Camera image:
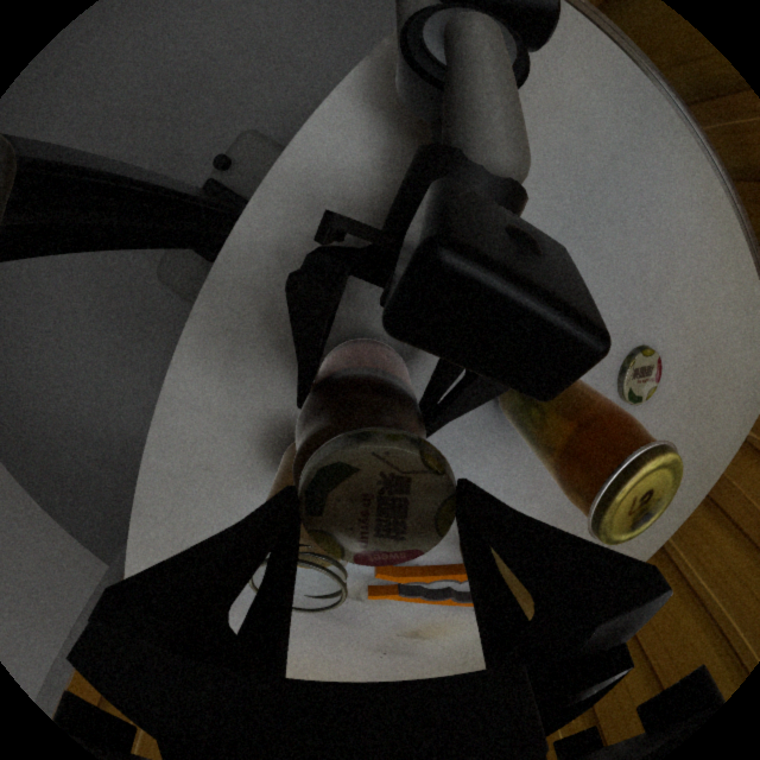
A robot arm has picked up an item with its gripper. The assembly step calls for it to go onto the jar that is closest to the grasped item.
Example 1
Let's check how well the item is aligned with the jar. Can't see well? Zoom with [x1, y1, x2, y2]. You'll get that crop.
[250, 340, 560, 650]
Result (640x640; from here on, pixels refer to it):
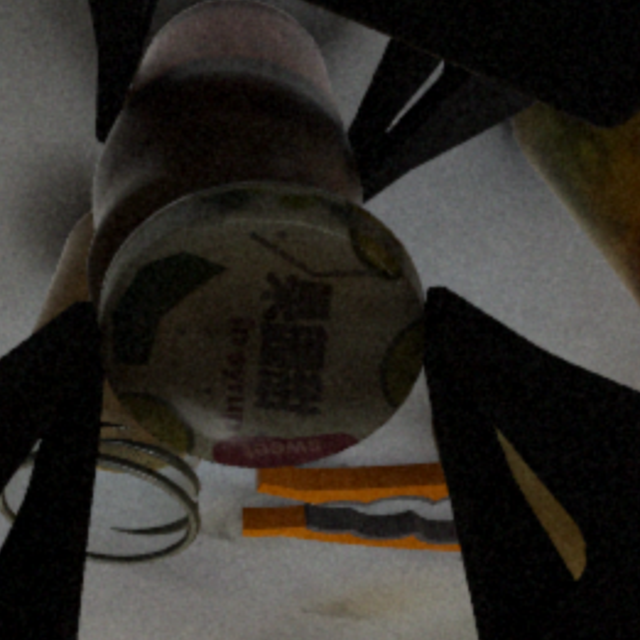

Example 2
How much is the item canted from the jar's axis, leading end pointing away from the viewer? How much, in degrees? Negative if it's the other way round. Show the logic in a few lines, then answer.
Leading end at (262, 327)
10 mm back along its center line: (263, 360)
If it were straight, that would be at (263, 365)
The difference has a component of 4.7 px toward the viewer
At about 4.16 px/mm, that's 4.7 / 4.16 = 1.1 mm
Its rear end leans asin(1.1 / 10) = 6° that way, so its leading end points away from the viewer
Answer: 6

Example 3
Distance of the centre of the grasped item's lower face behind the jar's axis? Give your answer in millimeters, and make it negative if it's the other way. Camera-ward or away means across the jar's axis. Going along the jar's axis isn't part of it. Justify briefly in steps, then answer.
Leading end at (262, 327), jar at (222, 304)
Gap along the axis ≈ 6.2 mm
Pushed straight on, it lands at (261, 305)
Its miss has a component of 1.1 px away from the viewer
Scale that way ≈ 4.06 px/mm
Offset = 1.1 / 4.06 = 0.3 mm
Answer: 0.3
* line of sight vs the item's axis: 35 degrees
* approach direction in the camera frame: [-0.03, -0.35, 0.94]
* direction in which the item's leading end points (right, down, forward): [-0.02, -0.24, 0.97]
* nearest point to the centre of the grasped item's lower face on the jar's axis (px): (221, 325)
